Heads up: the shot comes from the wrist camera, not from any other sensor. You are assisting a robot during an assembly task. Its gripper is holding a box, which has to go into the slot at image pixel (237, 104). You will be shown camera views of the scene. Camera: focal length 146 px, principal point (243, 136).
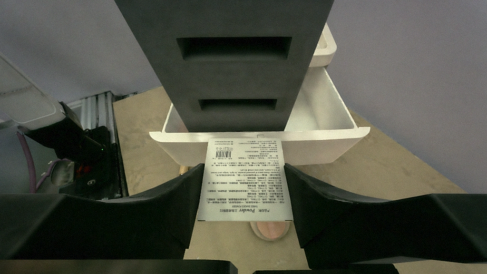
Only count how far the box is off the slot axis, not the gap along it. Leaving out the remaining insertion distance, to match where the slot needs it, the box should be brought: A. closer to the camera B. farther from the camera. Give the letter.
A
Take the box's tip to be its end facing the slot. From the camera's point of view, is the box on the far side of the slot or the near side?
The far side
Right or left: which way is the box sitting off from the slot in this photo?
right
